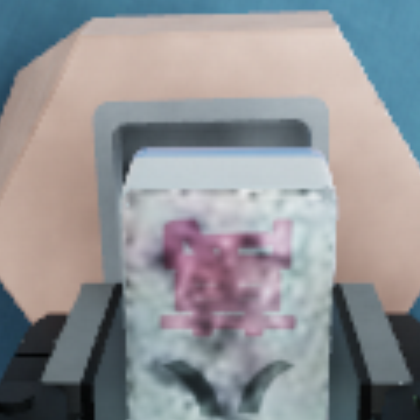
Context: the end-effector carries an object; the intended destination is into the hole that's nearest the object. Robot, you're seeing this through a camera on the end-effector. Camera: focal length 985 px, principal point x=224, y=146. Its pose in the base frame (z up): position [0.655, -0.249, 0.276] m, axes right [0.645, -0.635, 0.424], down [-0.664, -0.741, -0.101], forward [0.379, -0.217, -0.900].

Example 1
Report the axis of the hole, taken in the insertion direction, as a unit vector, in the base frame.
[0.57, 0.00, -0.82]
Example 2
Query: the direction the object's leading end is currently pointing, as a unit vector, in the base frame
[0.56, 0.00, -0.83]
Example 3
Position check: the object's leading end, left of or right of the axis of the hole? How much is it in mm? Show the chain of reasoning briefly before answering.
Leading end at x=228, y=266, hole at x=214, y=241
Gap along the axis ≈ 22.3 mm
Pushed straight in, it lands at x=230, y=219
Its miss has a component of 14.5 px right
Scale that way ≈ 5.08 px/mm
Offset = 14.5 / 5.08 = 2.9 mm
Final answer: right, 2.9 mm
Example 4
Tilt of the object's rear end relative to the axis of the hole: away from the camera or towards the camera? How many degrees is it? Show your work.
If it were straight, the object would be seen about 24° from end-on
It's seen about 23° from end-on
Its rear end leans 24 - 23 = 1° towards the camera, so its leading end points away from the camera
Final answer: towards, 1°
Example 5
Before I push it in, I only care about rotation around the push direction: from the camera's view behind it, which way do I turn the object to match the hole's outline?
Counterclockwise
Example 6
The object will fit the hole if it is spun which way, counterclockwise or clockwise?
counterclockwise
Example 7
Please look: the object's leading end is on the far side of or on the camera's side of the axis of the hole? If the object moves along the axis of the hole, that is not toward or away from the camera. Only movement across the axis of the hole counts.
camera's side
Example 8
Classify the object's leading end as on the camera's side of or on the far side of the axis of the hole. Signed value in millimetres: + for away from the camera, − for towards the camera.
-4.7
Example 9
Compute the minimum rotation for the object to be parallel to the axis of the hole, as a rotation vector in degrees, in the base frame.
[0, -1, 0]
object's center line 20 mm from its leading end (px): x=228, y=317
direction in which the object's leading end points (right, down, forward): [0.01, -0.28, 0.96]
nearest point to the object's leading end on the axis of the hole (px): x=211, y=289
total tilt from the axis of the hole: 1°
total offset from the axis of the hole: 5.5 mm
